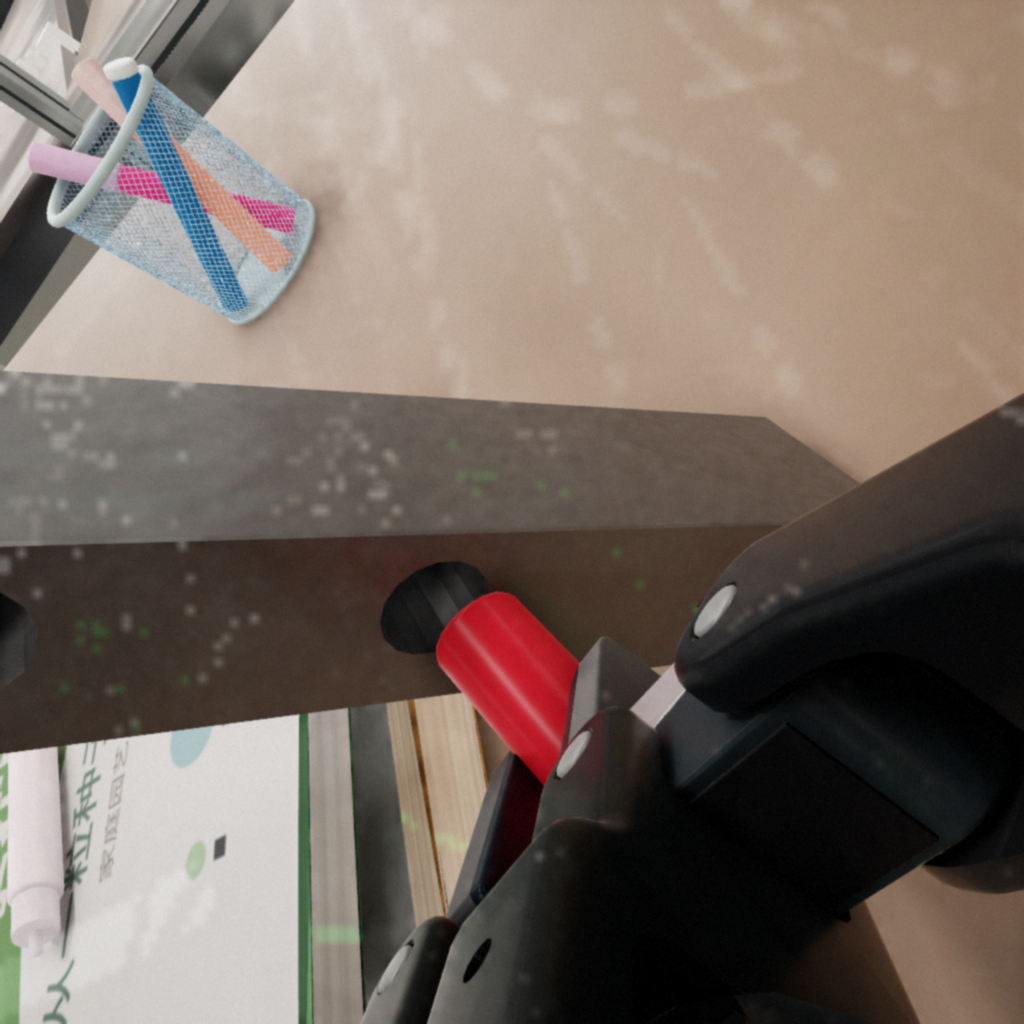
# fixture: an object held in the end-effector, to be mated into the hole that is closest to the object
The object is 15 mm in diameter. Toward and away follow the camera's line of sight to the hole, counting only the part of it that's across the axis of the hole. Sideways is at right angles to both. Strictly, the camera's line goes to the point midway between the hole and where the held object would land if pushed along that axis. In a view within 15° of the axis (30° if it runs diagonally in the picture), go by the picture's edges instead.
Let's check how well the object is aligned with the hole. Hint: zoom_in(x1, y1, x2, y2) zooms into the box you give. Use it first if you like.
zoom_in(350, 530, 640, 820)
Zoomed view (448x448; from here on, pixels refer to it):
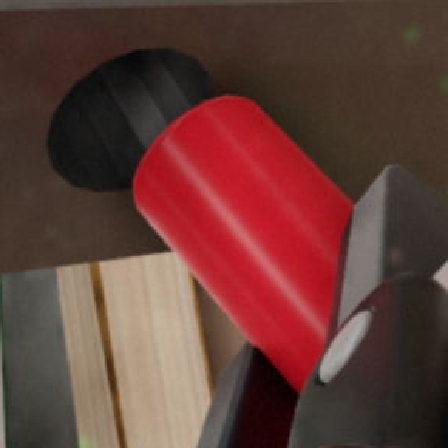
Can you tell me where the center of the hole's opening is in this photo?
(132, 122)
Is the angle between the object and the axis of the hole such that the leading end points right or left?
left
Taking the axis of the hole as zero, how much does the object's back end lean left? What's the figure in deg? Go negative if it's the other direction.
-8.8
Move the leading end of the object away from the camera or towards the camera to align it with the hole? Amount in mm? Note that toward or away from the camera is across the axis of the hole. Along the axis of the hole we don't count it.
towards, 3.7 mm
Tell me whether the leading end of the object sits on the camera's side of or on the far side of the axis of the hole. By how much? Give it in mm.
far side, 3.7 mm
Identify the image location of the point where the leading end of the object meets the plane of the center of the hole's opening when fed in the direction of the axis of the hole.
(175, 125)
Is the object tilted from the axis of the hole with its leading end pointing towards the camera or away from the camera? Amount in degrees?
towards, 13.4°
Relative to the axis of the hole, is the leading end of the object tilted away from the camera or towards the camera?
towards
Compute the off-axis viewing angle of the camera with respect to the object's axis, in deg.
61.9°
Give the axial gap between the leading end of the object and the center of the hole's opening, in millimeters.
3.6 mm
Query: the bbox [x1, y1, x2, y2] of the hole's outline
[47, 48, 213, 192]
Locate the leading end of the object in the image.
(190, 149)
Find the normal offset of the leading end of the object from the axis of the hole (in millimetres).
5.0 mm
